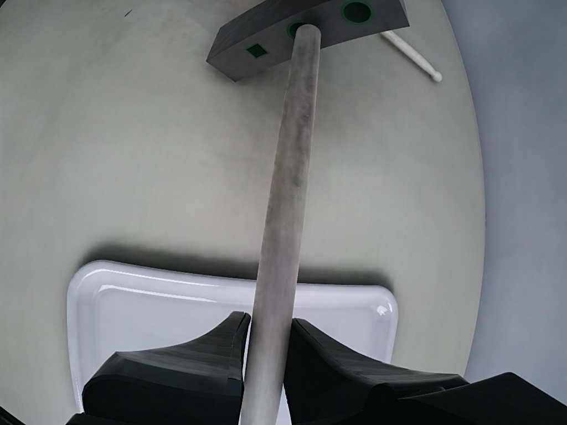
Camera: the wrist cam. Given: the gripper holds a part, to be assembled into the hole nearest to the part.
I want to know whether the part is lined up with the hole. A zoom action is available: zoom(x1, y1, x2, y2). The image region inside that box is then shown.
zoom(260, 0, 380, 120)
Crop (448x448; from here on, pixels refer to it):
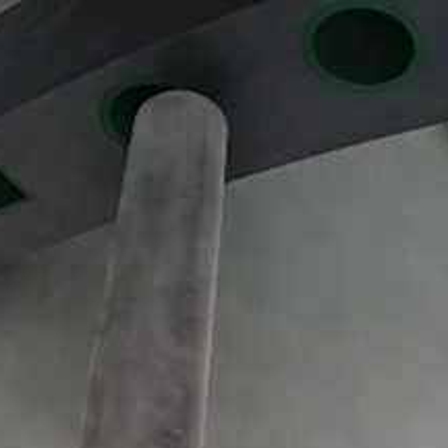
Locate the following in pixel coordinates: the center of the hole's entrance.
(155, 117)
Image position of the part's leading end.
(181, 119)
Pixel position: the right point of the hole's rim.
(201, 125)
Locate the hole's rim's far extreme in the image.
(150, 149)
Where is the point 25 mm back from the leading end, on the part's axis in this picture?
(169, 215)
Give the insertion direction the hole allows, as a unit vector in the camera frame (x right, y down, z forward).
[0.15, -0.97, 0.17]
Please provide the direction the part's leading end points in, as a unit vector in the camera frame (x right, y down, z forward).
[0.13, -0.96, 0.26]
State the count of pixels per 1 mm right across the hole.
6.1
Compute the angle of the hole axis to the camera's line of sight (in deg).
40
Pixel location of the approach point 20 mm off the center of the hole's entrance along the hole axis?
(141, 196)
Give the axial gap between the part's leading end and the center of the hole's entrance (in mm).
6.5
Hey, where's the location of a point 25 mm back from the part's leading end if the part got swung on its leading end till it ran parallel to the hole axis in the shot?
(165, 225)
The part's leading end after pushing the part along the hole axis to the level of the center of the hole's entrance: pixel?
(185, 95)
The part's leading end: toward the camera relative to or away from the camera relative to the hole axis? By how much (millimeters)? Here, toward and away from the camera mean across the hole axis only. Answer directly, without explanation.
6.2 mm toward
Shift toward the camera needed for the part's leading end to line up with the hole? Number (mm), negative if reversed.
-6.2
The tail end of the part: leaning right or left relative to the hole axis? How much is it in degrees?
1 degree right
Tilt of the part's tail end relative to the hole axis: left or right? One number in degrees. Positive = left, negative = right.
-1
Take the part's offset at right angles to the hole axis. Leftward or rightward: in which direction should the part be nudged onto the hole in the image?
Leftward
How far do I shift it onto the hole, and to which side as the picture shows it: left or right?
4.2 mm to the left
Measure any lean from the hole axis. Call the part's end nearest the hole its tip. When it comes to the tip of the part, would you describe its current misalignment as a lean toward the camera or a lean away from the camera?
Away
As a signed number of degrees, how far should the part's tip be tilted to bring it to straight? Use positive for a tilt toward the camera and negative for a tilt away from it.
+5°
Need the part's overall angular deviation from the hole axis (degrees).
5
